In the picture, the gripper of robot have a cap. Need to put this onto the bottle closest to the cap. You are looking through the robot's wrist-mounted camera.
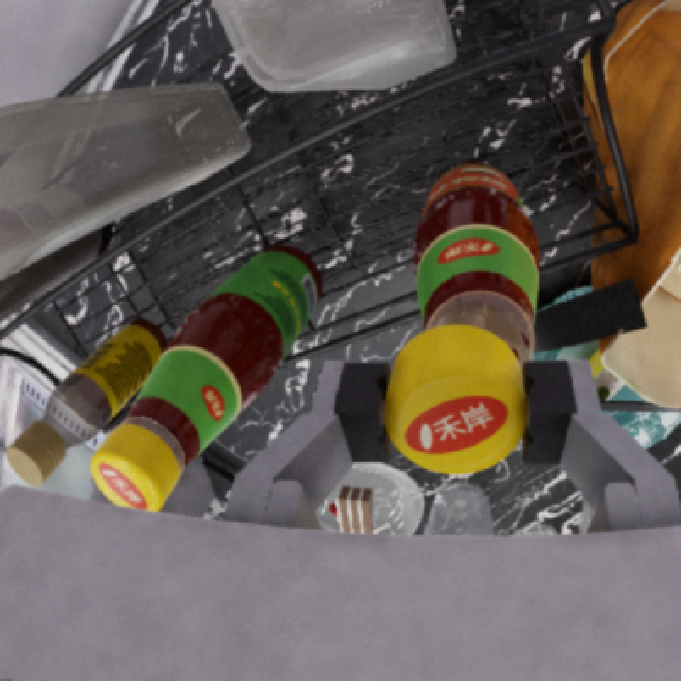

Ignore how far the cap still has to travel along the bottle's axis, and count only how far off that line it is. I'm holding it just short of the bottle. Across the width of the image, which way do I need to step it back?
To the right.
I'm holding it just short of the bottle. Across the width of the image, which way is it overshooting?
To the left.
